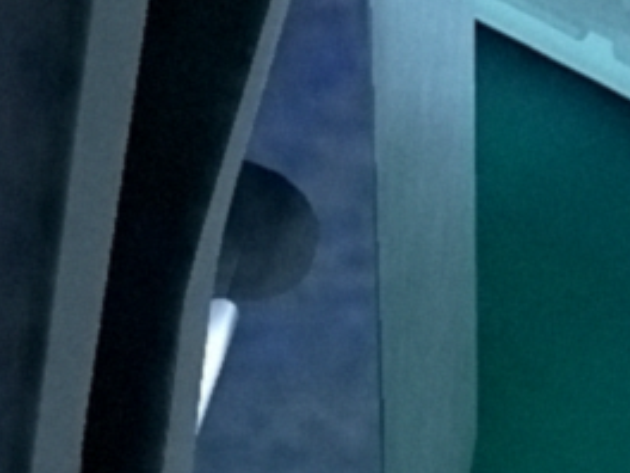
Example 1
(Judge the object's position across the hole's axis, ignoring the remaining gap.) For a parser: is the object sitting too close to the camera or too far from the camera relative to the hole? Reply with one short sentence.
It is too far from the camera.
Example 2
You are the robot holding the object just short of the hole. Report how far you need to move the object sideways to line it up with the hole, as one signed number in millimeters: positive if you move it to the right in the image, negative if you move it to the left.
-0.8 mm
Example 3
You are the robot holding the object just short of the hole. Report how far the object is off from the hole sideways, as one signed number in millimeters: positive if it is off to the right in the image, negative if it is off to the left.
+0.8 mm
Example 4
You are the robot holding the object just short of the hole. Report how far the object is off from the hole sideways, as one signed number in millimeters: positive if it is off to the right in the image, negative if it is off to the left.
+0.8 mm
